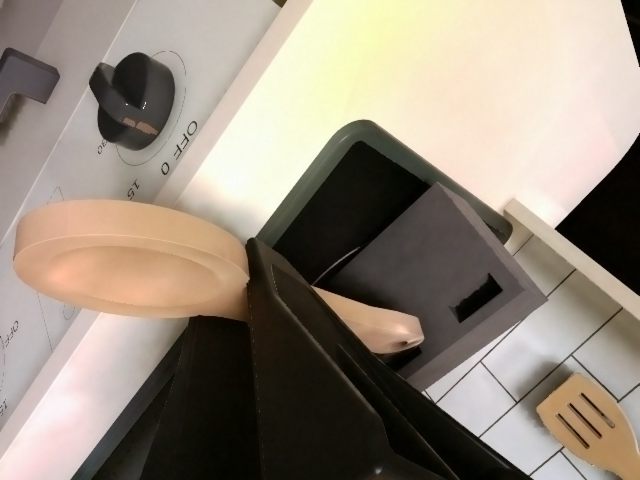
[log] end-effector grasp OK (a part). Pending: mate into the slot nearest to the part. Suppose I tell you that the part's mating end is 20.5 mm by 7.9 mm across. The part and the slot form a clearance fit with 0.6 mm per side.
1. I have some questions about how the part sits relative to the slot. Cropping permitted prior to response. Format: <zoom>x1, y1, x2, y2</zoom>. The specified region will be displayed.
<zoom>340, 220, 520, 400</zoom>
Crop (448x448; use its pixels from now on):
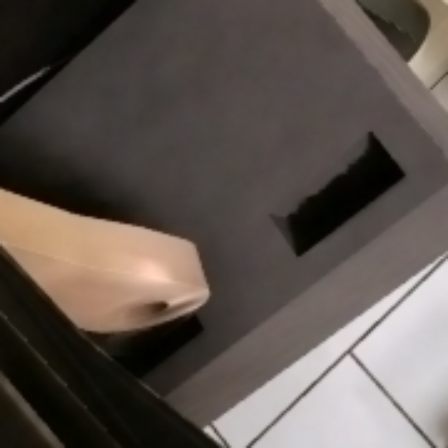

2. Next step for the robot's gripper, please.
Swing the part's rear end 4.6 degrees toward the bottom of the picture, pivoting on its leading end. Twist it 15.1 degrees anticlockwise, as seen from its rear end. Shift the part 8.1 mm toward the bottom of the picture and 9.0 mm further from the camera. Then guide it straight in.

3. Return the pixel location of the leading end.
[169, 295]

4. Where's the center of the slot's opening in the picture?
[144, 342]

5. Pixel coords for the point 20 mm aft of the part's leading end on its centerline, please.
[107, 277]

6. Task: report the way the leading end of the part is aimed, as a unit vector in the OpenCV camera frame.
[0.60, 0.28, 0.75]

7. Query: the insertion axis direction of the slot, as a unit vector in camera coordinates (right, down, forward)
[0.62, 0.20, 0.76]

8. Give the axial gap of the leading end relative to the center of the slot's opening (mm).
8.2

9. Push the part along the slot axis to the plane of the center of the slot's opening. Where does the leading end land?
[192, 297]

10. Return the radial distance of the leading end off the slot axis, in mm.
12.1
